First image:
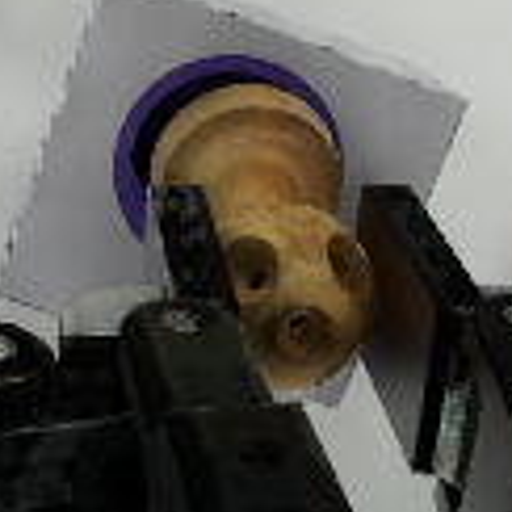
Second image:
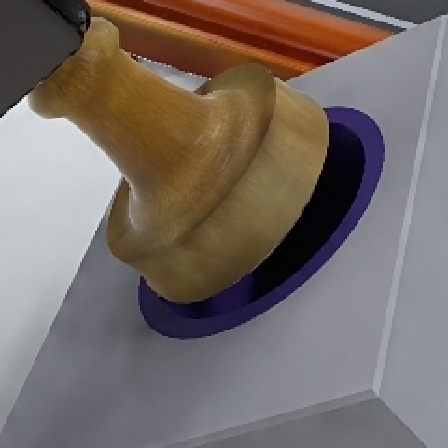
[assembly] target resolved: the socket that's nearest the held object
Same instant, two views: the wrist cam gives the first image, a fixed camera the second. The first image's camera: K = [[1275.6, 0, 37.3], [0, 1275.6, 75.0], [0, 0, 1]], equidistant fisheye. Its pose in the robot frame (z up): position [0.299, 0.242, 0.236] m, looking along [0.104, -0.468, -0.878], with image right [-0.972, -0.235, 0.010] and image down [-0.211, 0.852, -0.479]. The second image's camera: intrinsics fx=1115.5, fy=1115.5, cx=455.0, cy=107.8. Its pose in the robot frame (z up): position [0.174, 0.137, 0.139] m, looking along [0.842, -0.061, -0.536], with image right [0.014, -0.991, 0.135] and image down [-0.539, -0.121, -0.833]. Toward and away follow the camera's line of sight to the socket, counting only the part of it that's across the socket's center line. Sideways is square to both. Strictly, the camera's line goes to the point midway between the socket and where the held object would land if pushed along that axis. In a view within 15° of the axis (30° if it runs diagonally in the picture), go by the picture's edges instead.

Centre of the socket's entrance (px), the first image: (229, 169)
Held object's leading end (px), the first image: (243, 171)
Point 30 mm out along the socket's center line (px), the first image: (246, 219)
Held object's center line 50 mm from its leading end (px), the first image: (296, 322)
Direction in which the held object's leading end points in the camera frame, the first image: [0.01, -0.31, 0.95]
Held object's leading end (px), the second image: (243, 199)
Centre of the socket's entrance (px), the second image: (258, 214)
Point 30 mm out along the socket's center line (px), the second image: (103, 47)
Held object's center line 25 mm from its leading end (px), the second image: (85, 81)
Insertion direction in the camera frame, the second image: [0.50, 0.69, 0.52]
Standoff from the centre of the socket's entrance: 4 mm
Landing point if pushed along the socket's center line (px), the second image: (263, 220)
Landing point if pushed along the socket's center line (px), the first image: (241, 165)
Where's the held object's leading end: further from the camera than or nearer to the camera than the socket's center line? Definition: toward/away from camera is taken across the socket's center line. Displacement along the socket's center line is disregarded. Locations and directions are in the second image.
Nearer
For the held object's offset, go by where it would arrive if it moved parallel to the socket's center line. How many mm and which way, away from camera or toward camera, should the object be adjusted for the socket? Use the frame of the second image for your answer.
2 mm away from the camera.
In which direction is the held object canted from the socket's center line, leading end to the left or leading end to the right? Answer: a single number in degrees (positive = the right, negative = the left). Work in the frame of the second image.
+9
